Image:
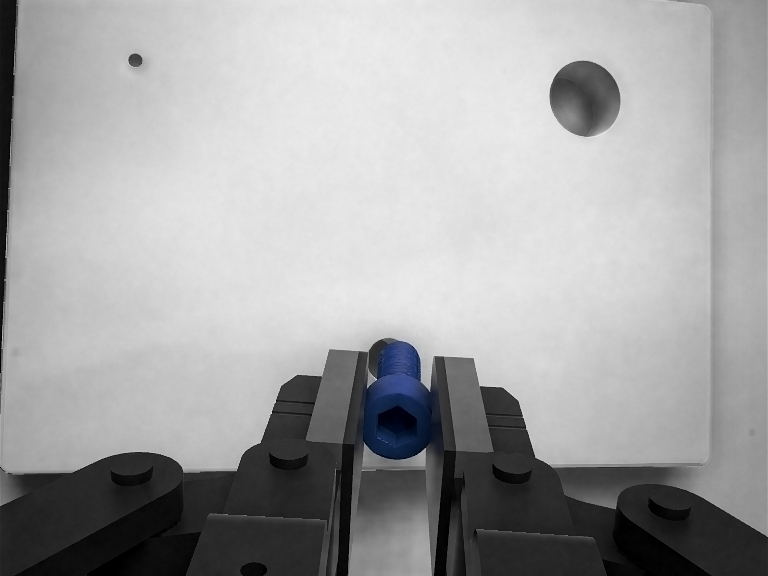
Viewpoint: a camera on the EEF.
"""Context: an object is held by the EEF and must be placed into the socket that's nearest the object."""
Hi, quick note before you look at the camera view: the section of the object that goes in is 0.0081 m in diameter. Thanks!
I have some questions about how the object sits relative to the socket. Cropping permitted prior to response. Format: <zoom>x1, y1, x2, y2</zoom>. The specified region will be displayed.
<zoom>330, 290, 470, 430</zoom>
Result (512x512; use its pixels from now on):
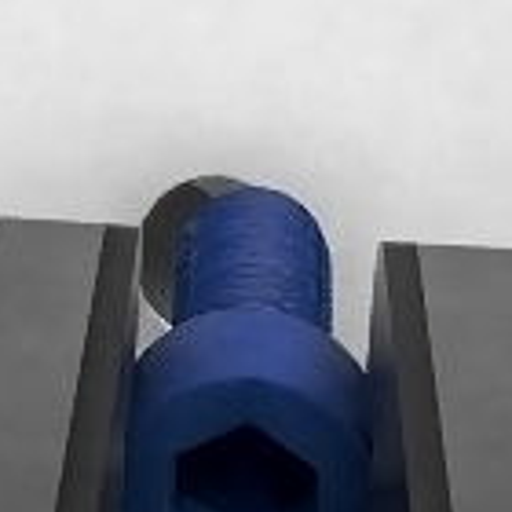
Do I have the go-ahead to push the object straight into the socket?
No. Tilt the object's back end 14 deg right and 22 deg up in the image, pivoting on its leading end. Then slide it straight in.
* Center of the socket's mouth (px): [213, 258]
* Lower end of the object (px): [254, 257]
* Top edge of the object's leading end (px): [254, 186]
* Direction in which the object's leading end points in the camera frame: [0.03, -0.32, 0.95]
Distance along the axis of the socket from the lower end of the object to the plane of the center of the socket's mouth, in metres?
Unclear when looking along the axis: probably 0.005 to 0.025 m. A look from the side would help.
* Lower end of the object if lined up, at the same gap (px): [254, 264]
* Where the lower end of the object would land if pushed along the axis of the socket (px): [214, 251]
